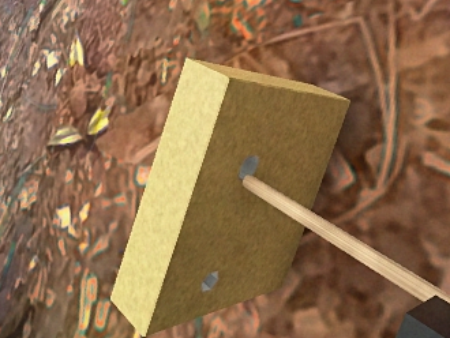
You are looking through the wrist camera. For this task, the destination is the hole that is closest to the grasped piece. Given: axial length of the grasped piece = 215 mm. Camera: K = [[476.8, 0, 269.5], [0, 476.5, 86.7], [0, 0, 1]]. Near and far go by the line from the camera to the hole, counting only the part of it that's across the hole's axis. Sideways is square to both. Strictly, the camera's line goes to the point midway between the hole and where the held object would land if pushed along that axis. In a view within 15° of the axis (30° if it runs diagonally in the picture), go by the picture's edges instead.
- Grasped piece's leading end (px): [246, 180]
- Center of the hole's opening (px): [248, 168]
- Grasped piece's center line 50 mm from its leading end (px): [356, 248]
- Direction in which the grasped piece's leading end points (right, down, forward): [-0.72, -0.31, 0.62]
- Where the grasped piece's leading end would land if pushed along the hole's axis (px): [239, 175]
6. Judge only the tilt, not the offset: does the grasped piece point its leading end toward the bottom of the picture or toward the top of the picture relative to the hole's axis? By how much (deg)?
Down, 1 deg
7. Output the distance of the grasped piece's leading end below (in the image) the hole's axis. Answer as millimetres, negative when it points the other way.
4.3
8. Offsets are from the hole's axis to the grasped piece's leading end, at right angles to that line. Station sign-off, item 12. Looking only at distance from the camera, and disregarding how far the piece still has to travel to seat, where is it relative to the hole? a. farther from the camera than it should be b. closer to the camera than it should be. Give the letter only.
b
